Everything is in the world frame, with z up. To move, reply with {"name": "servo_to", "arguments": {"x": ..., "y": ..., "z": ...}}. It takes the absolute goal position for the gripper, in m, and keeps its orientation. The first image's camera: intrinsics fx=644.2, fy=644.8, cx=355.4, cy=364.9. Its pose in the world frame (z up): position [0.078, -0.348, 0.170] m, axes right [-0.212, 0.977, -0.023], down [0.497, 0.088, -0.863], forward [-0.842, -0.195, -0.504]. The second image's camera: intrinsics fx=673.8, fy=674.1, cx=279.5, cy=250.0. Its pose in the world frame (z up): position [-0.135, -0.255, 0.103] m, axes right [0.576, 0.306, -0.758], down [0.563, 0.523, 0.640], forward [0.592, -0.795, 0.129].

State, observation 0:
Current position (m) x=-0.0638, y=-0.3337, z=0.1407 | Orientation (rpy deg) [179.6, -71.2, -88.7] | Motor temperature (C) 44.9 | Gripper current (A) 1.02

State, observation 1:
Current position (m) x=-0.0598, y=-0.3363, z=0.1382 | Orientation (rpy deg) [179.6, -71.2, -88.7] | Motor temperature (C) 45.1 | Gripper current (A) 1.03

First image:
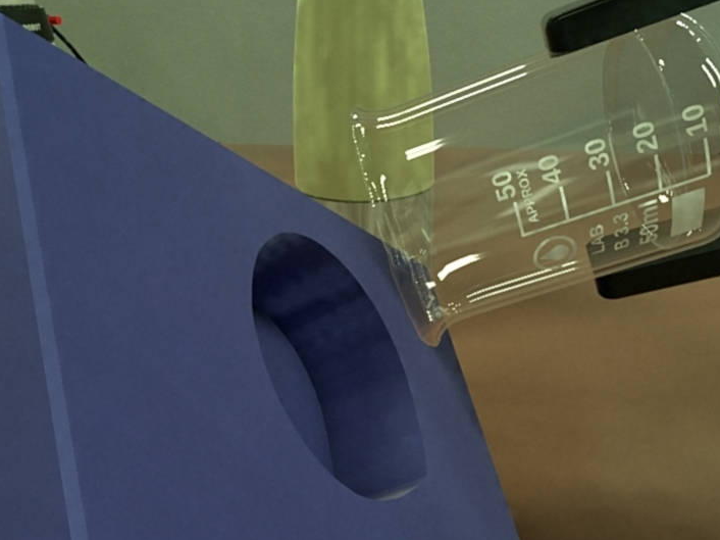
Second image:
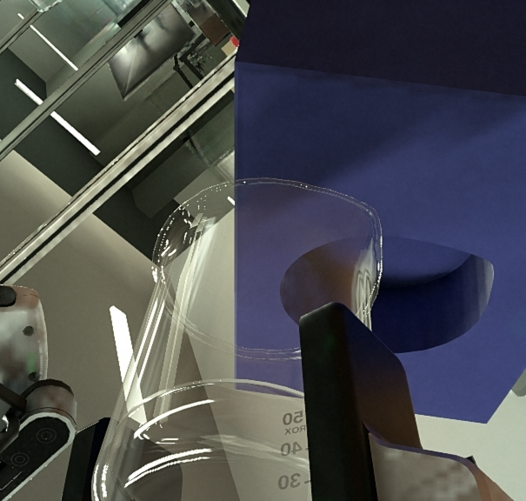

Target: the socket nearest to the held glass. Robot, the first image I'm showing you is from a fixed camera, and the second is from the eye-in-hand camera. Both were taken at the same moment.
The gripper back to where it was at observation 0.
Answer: {"name": "servo_to", "arguments": {"x": -0.0638, "y": -0.3337, "z": 0.1407}}
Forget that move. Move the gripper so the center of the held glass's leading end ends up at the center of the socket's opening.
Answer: {"name": "servo_to", "arguments": {"x": -0.0290, "y": -0.3382, "z": 0.1245}}
